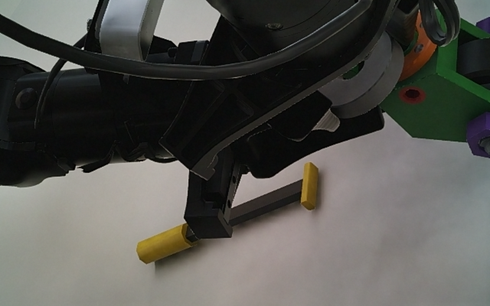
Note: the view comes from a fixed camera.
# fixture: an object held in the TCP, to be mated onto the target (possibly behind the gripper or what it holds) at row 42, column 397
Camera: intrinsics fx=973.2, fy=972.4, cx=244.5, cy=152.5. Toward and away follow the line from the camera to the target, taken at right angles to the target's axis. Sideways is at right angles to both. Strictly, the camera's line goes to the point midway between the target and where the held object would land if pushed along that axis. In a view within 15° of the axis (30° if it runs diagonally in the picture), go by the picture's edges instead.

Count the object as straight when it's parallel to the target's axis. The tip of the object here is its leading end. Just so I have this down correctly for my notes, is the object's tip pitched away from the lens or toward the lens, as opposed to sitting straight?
Away

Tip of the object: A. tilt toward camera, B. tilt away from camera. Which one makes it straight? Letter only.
A

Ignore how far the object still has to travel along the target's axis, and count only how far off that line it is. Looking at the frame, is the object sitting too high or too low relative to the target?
Too low

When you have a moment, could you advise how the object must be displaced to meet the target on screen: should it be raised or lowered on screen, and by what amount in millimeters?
Raised, 23.8 mm

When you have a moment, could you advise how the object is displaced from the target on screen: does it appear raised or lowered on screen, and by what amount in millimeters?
Lowered, 23.8 mm
